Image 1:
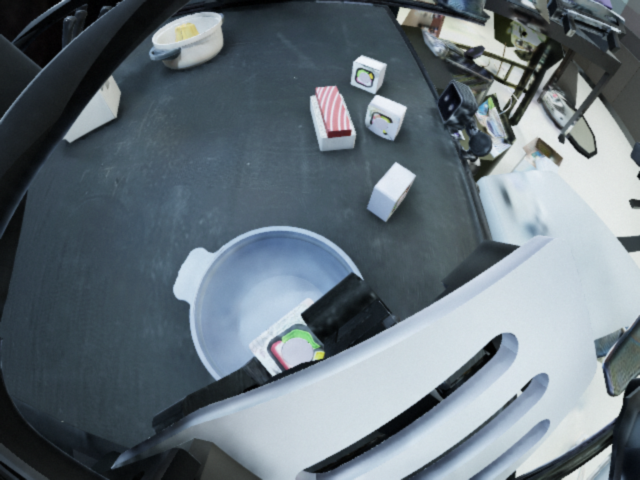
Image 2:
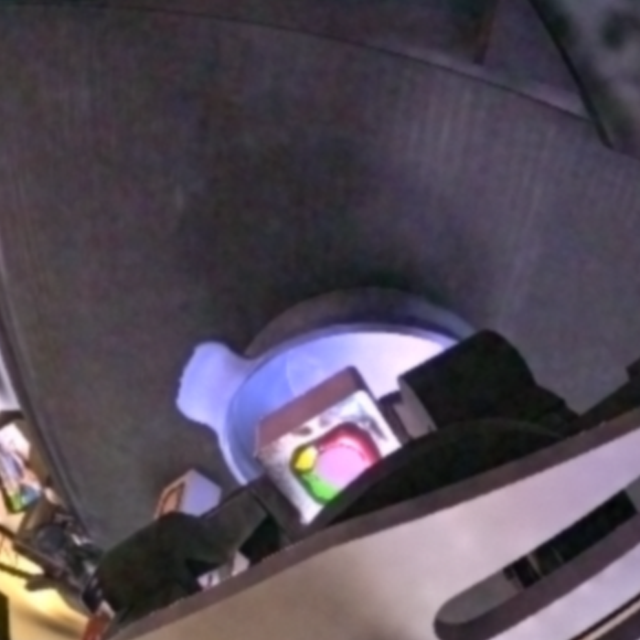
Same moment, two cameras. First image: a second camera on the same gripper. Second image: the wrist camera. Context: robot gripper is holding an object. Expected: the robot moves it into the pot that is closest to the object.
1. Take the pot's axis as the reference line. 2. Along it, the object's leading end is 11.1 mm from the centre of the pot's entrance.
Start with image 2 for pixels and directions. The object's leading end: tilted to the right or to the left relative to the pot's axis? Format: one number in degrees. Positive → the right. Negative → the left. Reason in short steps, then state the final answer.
Leading end at [332, 433]
20 mm back along its center line: [338, 463]
If it were straight, that would be at [329, 479]
The difference has a component of 9.3 px to the right
At about 3.2 px/mm, that's 9.3 / 3.2 = 2.9 mm
Its tail end leans asin(2.9 / 20) = 8° that way, so its leading end points to the left
So: -8
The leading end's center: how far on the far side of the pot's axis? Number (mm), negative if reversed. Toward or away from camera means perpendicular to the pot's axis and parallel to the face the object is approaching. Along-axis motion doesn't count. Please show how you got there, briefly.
Leading end at [332, 433], pot at [369, 452]
Gap along the axis ≈ 11.1 mm
Pushed straight in, it lands at [333, 411]
Its miss has a component of 39.7 px nearer to the camera
Scale that way ≈ 1.84 px/mm
Offset = 39.7 / 1.84 = 21.6 mm
So: -21.6
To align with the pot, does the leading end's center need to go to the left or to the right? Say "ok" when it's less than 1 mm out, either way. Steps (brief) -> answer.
Leading end at [332, 433], pot at [369, 452]
Gap along the axis ≈ 11.1 mm
Pushed straight in, it lands at [333, 411]
Its miss has a component of 37.0 px to the left
Scale that way ≈ 2.65 px/mm
Offset = 37.0 / 2.65 = 14.0 mm
So: Right
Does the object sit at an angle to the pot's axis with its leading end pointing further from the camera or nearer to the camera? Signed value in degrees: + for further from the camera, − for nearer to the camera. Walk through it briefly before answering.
Leading end at [332, 433]
20 mm back along its center line: [338, 463]
If it were straight, that would be at [329, 479]
The difference has a component of 12.5 px nearer to the camera
At about 2.02 px/mm, that's 12.5 / 2.02 = 6.2 mm
Its tail end leans asin(6.2 / 20) = 18° that way, so its leading end points further from the camera
So: 18
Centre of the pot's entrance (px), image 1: [277, 311]
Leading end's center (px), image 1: [303, 341]
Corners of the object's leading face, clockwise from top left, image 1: [258, 335], [309, 296], [349, 345], [298, 382]
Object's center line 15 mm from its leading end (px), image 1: [299, 348]
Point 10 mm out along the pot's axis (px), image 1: [275, 308]
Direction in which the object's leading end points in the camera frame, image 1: [0.07, 0.08, 0.99]
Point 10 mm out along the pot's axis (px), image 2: [370, 471]
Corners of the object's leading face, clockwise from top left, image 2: [254, 422], [352, 362], [405, 443], [313, 496]
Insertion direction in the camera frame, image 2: [-0.01, -0.62, 0.79]
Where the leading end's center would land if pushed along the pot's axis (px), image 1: [303, 342]
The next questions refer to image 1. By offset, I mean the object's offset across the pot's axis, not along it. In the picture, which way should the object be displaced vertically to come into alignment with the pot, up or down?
Up
